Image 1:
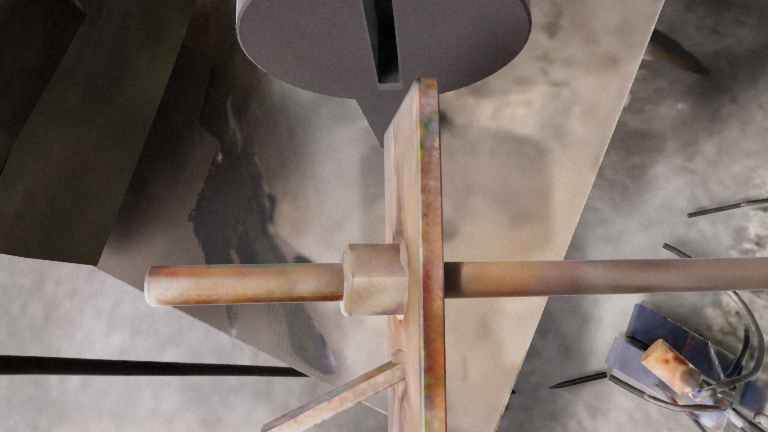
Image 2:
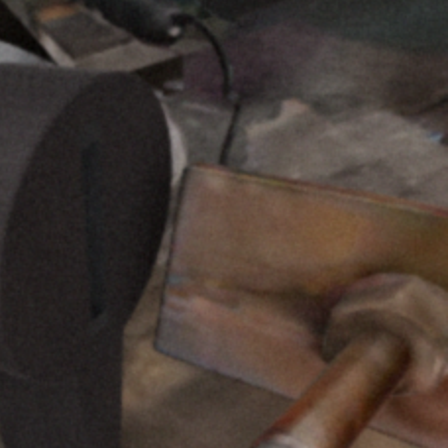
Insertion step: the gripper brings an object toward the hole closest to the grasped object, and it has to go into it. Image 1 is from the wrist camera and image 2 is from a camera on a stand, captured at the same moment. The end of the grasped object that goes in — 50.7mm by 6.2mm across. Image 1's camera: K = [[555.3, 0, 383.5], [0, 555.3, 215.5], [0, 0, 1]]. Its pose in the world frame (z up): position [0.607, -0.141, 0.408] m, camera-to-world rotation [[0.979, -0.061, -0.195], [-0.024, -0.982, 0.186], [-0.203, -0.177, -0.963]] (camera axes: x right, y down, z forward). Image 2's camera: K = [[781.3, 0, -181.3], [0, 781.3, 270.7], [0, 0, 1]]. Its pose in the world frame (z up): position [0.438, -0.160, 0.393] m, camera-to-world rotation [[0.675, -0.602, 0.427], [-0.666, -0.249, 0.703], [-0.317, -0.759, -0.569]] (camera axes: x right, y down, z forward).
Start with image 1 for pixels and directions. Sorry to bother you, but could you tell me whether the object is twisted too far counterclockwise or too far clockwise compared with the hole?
Clockwise
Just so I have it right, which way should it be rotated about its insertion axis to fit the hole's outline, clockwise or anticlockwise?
Anticlockwise
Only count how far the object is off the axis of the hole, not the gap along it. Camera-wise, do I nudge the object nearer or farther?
nearer
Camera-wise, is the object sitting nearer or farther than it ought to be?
farther
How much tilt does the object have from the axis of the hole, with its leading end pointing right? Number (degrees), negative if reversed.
0
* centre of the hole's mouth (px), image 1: (384, 46)
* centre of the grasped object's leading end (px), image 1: (407, 109)
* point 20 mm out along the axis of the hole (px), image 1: (385, 111)
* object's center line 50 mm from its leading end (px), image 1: (412, 280)
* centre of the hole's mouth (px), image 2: (95, 235)
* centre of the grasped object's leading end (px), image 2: (171, 259)
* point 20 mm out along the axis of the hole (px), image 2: (170, 253)
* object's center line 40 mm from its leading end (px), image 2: (352, 309)
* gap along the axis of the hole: 17.1 mm
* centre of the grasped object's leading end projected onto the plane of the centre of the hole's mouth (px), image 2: (108, 244)
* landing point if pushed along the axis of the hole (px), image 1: (405, 54)
